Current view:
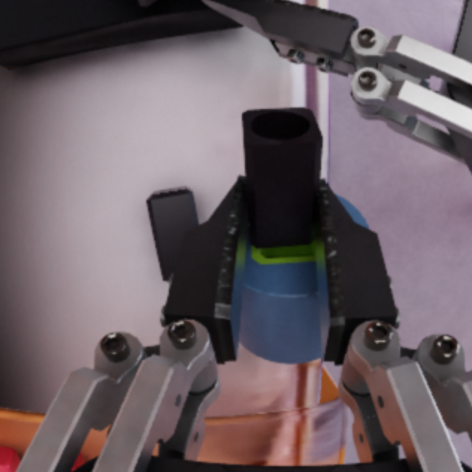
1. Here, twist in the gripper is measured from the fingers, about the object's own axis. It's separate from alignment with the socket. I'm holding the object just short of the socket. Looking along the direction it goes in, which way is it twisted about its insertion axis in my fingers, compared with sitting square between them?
Counterclockwise
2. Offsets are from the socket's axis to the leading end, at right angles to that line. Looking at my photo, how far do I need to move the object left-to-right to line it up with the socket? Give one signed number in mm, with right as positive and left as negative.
+3.8 mm
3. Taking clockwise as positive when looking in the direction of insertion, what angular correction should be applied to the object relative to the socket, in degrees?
3°
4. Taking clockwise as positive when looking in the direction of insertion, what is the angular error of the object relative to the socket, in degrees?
-3°
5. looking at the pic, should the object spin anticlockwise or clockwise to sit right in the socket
clockwise
